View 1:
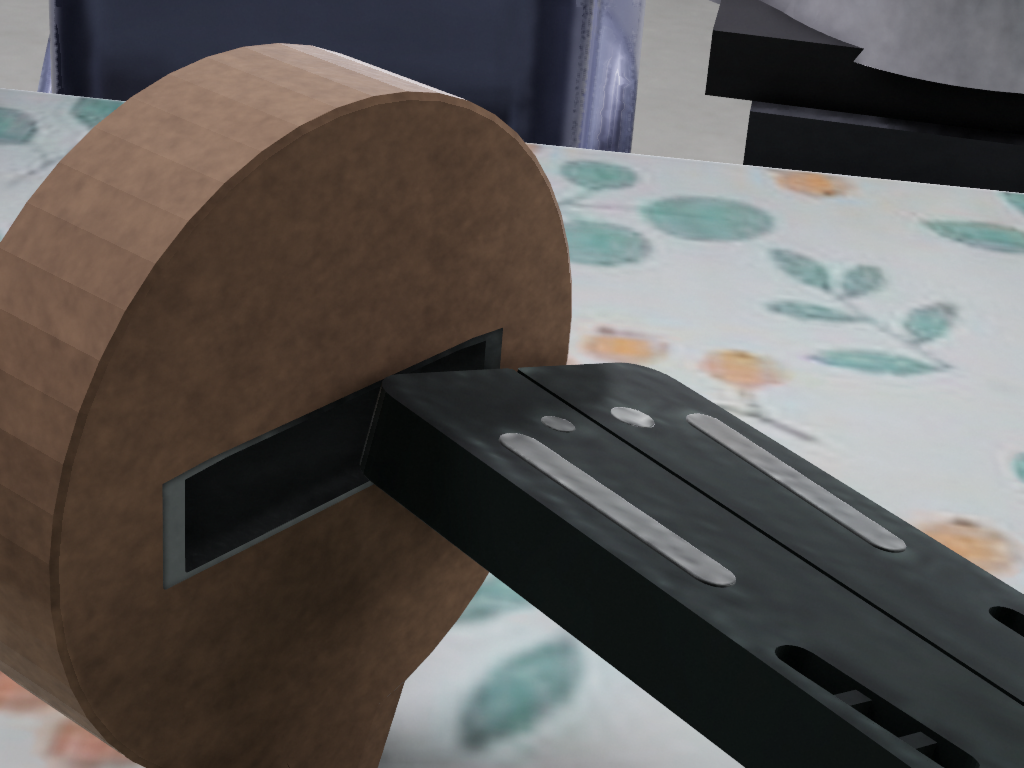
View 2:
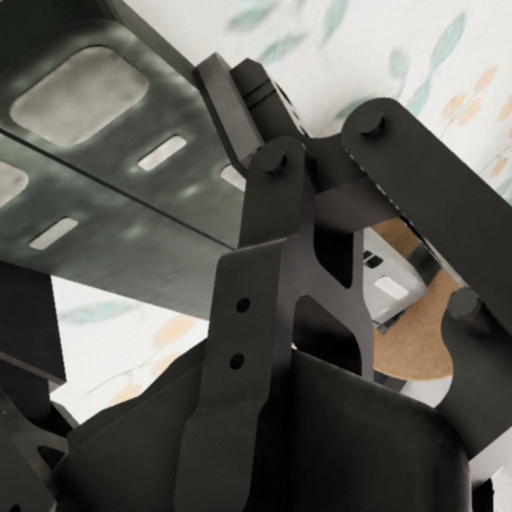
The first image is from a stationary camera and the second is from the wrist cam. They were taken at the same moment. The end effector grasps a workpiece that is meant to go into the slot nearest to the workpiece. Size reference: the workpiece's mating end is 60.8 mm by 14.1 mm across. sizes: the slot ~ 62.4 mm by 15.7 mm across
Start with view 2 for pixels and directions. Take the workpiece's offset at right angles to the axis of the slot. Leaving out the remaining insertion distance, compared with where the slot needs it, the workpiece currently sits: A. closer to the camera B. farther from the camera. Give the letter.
B
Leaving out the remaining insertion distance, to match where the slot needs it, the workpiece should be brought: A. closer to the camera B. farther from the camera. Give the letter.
A
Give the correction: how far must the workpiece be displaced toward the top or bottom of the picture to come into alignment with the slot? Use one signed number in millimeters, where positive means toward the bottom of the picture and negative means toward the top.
-22.2 mm
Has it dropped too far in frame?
Yes
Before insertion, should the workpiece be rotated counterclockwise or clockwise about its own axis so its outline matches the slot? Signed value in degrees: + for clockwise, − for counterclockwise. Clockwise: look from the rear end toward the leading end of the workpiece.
-13.4
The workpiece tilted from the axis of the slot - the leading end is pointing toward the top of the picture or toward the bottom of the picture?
Down
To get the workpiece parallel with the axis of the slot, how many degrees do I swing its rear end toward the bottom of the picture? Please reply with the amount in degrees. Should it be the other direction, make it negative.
8.7
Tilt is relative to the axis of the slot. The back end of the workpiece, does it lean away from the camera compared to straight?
No
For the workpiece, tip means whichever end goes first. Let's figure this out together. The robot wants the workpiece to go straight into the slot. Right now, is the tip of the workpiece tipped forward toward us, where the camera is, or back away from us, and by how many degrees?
Back away from us, 4.1 degrees.
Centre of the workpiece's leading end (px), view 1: [501, 407]
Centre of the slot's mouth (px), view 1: [344, 448]
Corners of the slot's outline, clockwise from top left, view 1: [185, 476], [486, 337], [479, 425], [185, 573]
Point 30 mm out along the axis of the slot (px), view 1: [498, 527]
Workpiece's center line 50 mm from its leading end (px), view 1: [728, 562]
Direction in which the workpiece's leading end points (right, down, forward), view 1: [-0.64, -0.43, 0.63]
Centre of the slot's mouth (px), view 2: [416, 273]
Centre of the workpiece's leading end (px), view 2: [374, 313]
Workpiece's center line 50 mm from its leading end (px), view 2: [343, 296]
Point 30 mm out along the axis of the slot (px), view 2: [396, 269]
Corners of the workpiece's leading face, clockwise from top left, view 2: [323, 331], [412, 272], [426, 294], [336, 354]
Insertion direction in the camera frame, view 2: [0.40, 0.11, 0.91]
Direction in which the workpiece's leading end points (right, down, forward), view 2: [0.32, 0.25, 0.91]
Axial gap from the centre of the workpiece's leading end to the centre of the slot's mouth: 0.0057 m
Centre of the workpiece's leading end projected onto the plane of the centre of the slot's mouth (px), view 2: [378, 313]
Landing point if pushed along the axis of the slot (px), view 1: [473, 394]
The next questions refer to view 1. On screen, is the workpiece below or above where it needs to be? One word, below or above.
above
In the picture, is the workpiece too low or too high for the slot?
It's too high in the picture.
